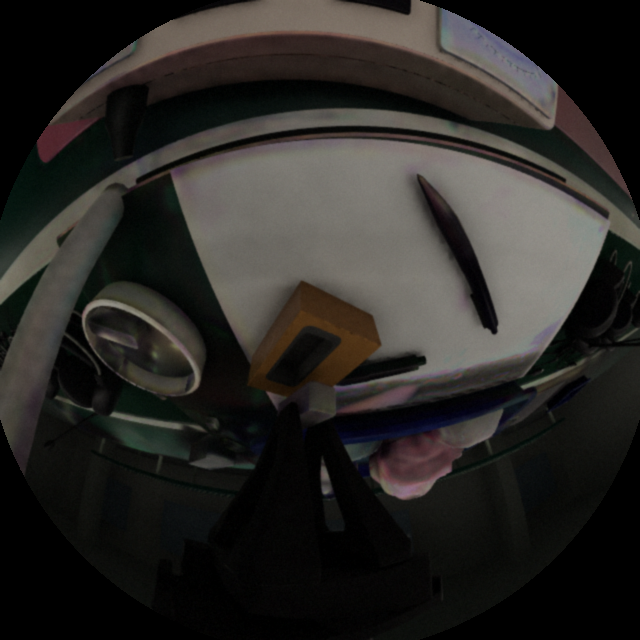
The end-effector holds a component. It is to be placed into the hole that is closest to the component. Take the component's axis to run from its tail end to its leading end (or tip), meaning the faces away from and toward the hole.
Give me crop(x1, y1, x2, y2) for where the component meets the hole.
crop(230, 290, 400, 460)
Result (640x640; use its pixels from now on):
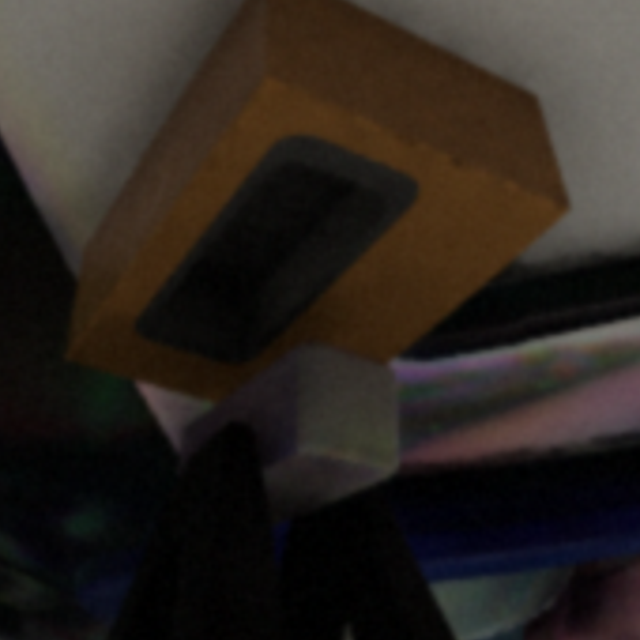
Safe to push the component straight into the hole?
No. Tilt the component's tail end 3° right and 5° towards the camera, pivoting on its leading end. Move the component 2.5 mm left and 18.0 mm towards the camera. Then guide it straight in.
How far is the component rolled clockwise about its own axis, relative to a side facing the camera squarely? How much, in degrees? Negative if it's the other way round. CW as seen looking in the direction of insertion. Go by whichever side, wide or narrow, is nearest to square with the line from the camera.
28
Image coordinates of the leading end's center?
(281, 393)
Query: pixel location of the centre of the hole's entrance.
(262, 268)
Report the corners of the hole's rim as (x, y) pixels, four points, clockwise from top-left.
(282, 154), (400, 201), (247, 353), (147, 323)
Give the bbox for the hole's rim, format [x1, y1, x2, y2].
[147, 154, 400, 353]
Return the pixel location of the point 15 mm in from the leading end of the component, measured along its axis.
(275, 495)
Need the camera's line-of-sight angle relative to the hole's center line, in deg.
53°
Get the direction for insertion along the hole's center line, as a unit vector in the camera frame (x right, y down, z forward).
[-0.04, -0.68, 0.74]
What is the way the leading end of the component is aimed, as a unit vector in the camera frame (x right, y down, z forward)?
[0.02, -0.74, 0.67]
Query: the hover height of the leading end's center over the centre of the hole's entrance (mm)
8.3 mm
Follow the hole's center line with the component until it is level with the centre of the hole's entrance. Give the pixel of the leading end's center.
(280, 343)
